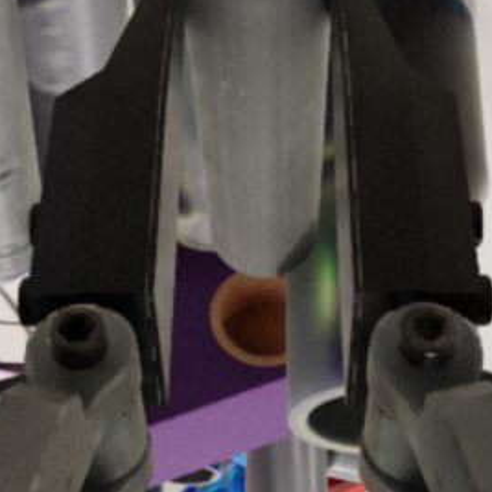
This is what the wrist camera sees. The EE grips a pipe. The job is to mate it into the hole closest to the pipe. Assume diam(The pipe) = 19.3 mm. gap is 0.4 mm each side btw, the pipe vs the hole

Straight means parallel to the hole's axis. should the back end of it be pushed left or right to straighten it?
right
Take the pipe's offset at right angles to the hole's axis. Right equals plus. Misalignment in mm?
-1.9 mm
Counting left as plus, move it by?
-1.9 mm
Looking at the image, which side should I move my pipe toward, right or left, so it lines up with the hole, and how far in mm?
Right, 1.9 mm
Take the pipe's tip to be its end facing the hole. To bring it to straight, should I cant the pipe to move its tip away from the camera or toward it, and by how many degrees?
Tip toward the camera, 5.9°
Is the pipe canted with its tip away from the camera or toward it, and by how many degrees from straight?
Tip away from the camera, 5.9°
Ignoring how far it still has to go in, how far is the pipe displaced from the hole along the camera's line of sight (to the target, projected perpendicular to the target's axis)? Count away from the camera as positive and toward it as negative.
-12.2 mm
